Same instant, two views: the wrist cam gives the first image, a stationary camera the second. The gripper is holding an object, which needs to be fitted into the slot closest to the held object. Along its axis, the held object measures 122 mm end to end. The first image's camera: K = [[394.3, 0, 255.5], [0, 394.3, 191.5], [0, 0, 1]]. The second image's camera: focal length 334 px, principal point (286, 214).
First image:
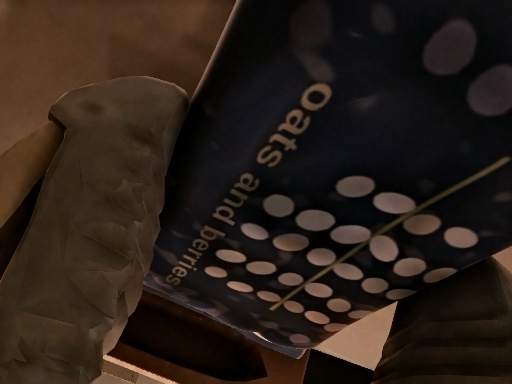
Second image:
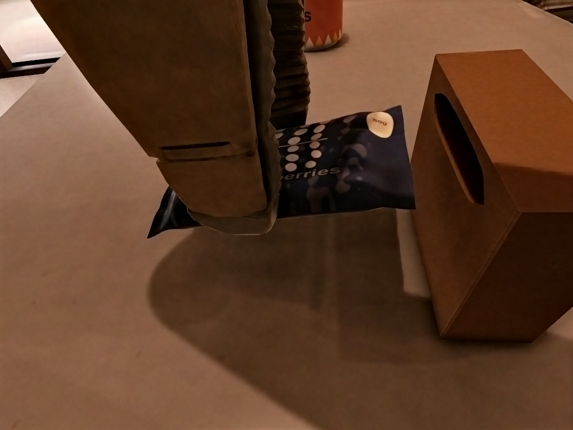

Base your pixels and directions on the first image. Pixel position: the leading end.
(203, 316)
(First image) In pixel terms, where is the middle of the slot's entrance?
(176, 335)
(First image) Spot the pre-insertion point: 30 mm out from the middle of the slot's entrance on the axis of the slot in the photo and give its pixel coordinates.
(192, 324)
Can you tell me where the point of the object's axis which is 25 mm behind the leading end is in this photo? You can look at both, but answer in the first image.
(237, 286)
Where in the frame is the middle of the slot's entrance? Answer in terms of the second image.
(454, 140)
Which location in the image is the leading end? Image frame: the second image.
(408, 148)
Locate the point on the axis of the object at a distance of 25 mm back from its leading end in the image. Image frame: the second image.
(346, 157)
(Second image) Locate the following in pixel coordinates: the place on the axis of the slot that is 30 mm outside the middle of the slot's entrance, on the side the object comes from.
(372, 143)
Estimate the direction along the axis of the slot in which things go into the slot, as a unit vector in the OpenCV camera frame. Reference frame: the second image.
[0.99, 0.00, -0.12]
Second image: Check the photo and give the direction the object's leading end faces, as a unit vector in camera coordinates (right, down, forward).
[0.94, -0.09, -0.33]
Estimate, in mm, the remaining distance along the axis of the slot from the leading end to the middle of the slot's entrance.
15.0 mm
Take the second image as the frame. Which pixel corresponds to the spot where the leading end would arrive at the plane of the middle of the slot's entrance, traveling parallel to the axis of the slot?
(447, 147)
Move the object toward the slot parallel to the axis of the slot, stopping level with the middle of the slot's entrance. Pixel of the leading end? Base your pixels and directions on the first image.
(194, 322)
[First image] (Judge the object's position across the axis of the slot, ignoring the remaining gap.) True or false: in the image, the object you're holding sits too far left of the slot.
False
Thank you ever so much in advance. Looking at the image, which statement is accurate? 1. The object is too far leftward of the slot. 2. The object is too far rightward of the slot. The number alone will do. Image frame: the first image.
2
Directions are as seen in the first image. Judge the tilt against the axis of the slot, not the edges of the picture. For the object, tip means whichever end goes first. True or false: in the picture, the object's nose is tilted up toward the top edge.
False
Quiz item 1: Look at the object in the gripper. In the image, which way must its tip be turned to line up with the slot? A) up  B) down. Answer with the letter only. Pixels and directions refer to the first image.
A
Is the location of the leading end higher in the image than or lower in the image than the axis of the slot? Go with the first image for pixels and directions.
Higher
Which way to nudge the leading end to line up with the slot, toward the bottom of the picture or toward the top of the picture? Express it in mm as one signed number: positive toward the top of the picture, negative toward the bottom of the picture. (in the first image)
-4.3
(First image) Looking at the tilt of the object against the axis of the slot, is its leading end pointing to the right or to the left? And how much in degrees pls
9° left
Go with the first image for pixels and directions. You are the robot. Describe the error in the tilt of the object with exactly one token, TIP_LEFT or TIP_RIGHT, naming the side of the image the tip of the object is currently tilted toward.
TIP_LEFT
